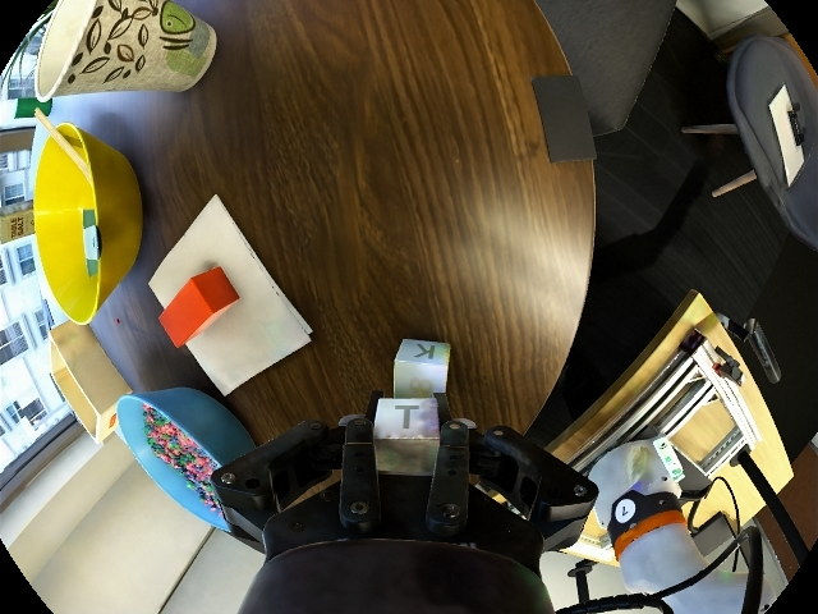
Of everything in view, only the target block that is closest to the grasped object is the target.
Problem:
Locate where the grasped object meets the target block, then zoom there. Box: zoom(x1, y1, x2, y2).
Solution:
zoom(300, 310, 480, 490)
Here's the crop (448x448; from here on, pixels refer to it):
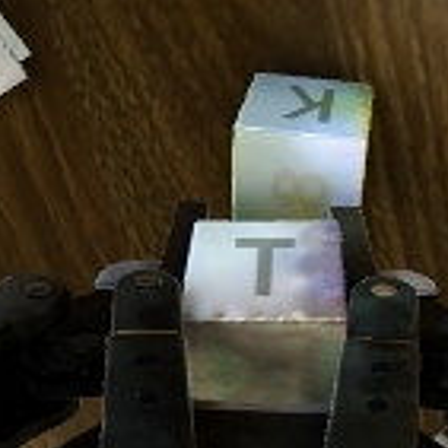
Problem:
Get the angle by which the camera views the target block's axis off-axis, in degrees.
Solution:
35 degrees
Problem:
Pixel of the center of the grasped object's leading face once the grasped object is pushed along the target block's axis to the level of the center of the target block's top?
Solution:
(282, 220)
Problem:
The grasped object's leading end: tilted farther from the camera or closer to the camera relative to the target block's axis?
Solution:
farther
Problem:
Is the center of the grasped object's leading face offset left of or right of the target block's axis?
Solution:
left
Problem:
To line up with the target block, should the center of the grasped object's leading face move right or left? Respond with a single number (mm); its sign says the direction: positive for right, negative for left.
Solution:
1.3
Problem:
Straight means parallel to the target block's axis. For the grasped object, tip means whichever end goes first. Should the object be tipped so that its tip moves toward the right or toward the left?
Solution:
Its tip should move toward the right.
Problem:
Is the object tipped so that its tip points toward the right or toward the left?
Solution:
Its tip points toward the left.
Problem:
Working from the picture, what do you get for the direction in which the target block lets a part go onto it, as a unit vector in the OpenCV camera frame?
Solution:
[0.17, -0.35, 0.92]
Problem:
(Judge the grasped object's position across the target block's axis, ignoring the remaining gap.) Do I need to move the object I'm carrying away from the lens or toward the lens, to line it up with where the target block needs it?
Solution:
I need to move it toward the lens.
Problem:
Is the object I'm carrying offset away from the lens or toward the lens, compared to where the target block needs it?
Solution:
It's offset away from the lens.
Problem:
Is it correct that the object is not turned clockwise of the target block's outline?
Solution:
Yes
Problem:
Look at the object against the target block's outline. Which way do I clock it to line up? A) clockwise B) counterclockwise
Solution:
A
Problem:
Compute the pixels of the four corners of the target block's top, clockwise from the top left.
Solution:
(232, 126), (367, 140), (356, 246), (231, 231)
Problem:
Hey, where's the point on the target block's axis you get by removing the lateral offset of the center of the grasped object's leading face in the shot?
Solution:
(282, 242)
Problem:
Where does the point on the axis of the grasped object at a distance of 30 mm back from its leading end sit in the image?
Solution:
(262, 375)
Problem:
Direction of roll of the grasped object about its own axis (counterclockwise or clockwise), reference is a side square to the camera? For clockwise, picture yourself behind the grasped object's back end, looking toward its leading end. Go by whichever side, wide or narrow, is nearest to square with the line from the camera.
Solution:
counterclockwise
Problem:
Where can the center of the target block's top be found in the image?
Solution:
(296, 189)
